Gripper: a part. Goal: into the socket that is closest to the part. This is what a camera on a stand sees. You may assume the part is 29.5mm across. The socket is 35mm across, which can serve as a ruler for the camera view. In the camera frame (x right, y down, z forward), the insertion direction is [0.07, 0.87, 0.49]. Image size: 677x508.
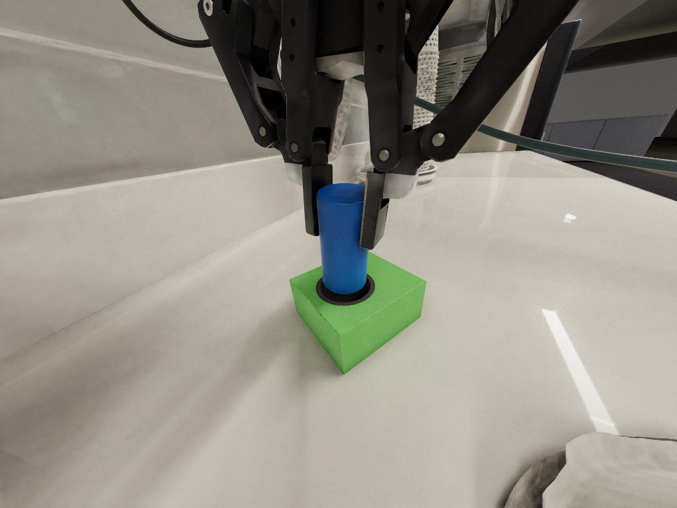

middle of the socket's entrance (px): [345, 285]
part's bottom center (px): [344, 278]
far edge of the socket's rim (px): [344, 270]
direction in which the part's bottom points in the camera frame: [0.01, 0.80, 0.60]
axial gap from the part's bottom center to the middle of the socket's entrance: 5.2 mm
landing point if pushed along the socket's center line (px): [344, 284]
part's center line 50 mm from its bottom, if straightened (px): [339, 207]
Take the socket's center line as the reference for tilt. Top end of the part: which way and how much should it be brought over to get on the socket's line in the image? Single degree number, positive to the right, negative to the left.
-3°
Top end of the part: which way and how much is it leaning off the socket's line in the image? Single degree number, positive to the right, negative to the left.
3°
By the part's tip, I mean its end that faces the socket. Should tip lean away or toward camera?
toward
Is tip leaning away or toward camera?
away
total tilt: 8°
